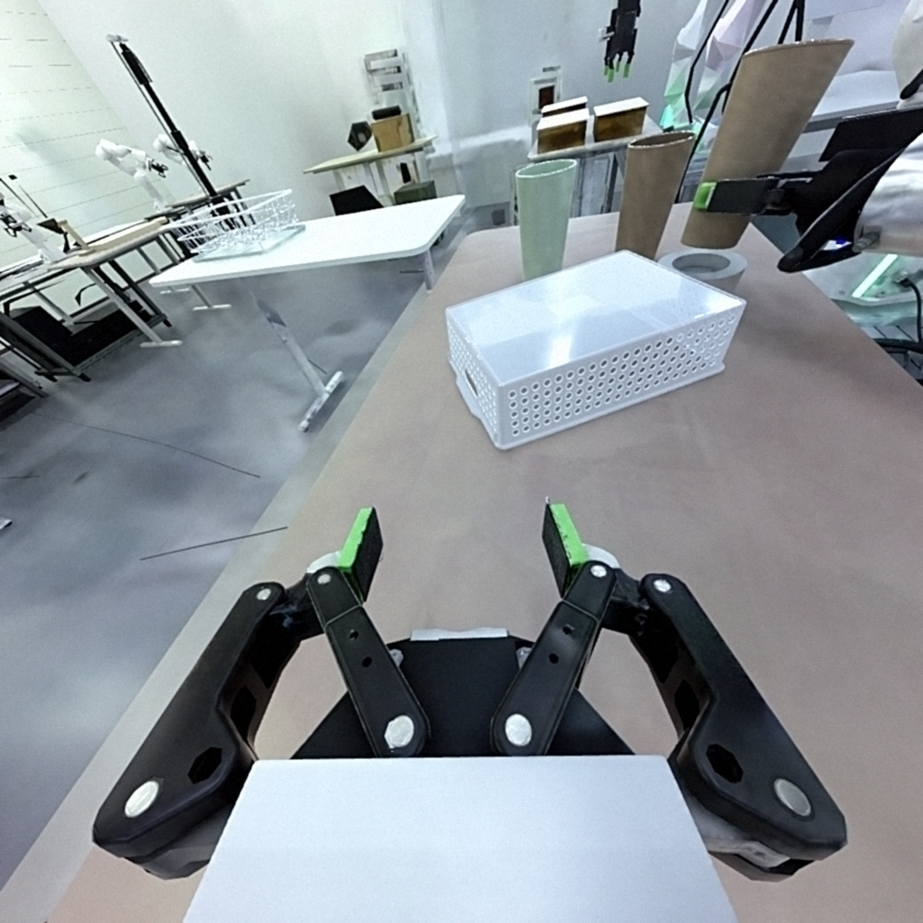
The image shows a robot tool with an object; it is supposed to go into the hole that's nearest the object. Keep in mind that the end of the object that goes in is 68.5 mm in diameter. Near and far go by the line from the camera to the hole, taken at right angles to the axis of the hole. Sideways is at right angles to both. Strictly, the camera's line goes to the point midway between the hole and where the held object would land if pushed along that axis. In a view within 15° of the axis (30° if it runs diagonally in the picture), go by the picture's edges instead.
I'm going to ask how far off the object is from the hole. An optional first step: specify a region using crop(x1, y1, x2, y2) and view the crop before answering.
crop(560, 10, 890, 340)
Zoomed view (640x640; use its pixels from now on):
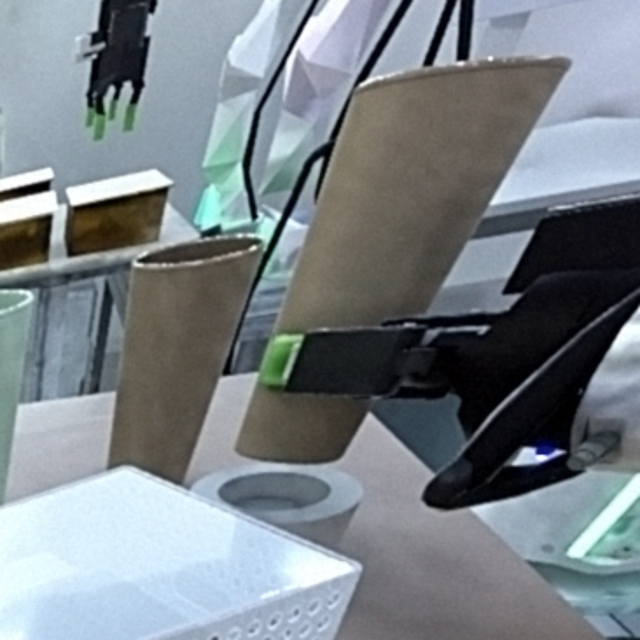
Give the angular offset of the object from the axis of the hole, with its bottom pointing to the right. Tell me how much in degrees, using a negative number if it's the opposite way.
-4
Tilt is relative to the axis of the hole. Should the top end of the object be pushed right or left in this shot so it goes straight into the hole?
Left.
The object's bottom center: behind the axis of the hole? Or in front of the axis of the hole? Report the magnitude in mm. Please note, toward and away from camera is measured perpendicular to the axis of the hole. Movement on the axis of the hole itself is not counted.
Hard to tell from this view: probably between 7.0 mm in front and 6.0 mm behind. A closer look or another angle would help.
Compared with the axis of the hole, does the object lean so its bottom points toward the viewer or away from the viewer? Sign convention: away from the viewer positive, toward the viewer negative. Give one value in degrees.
-9
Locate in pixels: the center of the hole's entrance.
x=272, y=490
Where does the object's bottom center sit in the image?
x=285, y=455
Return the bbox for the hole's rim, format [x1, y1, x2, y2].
[217, 471, 330, 510]
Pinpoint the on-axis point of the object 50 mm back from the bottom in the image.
x=327, y=361
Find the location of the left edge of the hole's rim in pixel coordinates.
x=218, y=489
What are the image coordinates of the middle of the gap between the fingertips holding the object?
x=305, y=358
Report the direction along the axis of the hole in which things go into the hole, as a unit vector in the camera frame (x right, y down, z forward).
[0.17, 0.62, 0.76]
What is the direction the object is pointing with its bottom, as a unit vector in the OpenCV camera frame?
[0.03, 0.70, 0.71]
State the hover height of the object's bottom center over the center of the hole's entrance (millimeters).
23.3 mm
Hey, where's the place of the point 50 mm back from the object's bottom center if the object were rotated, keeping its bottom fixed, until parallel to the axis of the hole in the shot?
x=320, y=363
